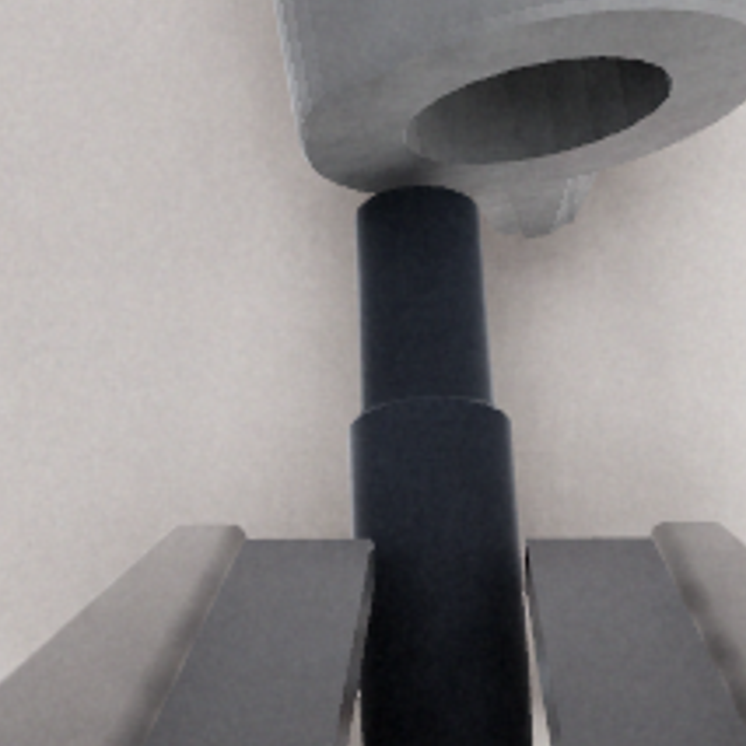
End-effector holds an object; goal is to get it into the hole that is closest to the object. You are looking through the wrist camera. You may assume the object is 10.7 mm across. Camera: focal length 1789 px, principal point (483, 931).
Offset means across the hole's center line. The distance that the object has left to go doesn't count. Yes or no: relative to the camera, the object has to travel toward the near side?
Yes
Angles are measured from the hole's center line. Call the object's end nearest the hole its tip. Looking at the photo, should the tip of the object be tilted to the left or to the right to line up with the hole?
To the left.
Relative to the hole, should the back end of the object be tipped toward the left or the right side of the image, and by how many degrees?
Toward the right side, 6 degrees
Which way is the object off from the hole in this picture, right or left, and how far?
Left, 8.3 mm
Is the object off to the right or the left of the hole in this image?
The left
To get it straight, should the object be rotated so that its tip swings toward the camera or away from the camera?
Toward the camera
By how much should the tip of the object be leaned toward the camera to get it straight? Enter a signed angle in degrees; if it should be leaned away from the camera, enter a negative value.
11°
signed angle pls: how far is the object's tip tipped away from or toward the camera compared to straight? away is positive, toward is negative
+11°
